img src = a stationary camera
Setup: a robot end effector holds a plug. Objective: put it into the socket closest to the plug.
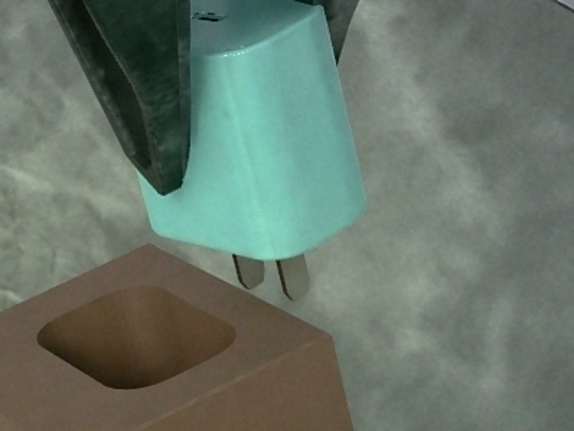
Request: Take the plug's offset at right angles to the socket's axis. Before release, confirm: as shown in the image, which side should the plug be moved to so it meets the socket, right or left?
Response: Left
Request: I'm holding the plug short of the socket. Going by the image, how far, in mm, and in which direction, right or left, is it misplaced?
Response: 29 mm, right
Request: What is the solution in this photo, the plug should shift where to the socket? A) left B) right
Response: A
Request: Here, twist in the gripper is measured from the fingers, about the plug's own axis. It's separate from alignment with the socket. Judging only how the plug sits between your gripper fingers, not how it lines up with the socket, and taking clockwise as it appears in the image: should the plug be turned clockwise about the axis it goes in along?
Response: Yes
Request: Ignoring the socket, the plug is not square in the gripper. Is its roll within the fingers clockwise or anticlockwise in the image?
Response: Anticlockwise
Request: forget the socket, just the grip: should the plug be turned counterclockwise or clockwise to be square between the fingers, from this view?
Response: clockwise
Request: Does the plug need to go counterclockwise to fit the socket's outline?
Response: No
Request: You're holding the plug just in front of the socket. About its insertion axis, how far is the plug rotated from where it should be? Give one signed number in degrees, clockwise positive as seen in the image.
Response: -12°
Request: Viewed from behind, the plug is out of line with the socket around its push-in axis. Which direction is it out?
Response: Counterclockwise
